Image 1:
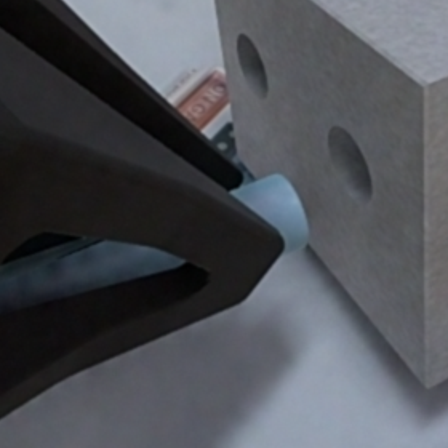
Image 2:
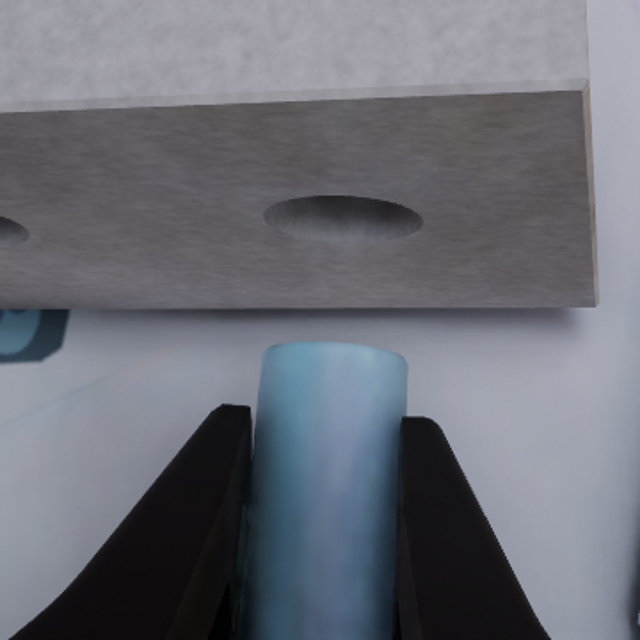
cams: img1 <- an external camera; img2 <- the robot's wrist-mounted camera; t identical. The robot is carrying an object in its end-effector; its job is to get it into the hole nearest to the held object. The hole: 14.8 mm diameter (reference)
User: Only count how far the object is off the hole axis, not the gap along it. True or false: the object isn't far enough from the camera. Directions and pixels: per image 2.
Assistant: False
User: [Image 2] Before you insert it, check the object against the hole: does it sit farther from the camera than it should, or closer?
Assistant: Farther
